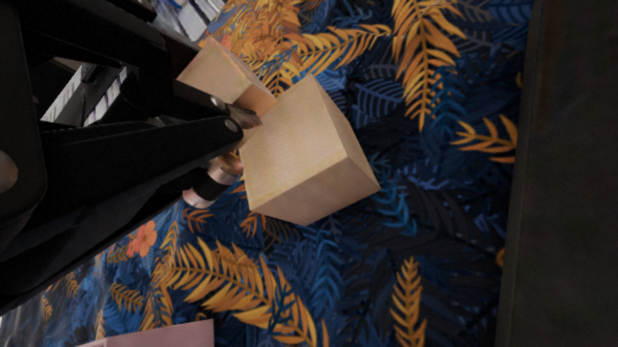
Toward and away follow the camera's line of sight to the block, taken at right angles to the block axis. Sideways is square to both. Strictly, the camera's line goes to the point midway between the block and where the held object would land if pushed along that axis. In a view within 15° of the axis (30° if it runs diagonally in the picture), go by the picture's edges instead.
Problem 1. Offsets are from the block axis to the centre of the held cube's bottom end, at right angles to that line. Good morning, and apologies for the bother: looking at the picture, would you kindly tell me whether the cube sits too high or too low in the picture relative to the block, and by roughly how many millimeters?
Too high, by 4 mm
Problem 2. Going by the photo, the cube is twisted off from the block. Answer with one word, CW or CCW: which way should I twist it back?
CW
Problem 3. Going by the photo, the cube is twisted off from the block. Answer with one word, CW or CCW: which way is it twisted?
CCW
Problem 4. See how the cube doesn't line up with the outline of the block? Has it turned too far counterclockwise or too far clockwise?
counterclockwise
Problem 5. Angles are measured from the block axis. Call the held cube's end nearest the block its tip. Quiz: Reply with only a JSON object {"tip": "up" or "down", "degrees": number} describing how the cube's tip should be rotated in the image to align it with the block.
{"tip": "down", "degrees": 7}
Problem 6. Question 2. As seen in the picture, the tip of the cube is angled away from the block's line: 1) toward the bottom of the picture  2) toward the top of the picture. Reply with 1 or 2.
2
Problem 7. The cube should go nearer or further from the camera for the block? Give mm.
Nearer, 25 mm.
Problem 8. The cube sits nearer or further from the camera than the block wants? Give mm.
Further, 25 mm.
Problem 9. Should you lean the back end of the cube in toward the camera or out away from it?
away
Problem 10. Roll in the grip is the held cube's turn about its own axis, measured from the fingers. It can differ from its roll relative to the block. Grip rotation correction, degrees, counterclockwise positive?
-2°
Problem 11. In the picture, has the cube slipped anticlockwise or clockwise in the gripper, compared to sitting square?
anticlockwise
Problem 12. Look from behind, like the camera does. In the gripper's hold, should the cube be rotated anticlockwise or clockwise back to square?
It should be rotated clockwise by 2 degrees.
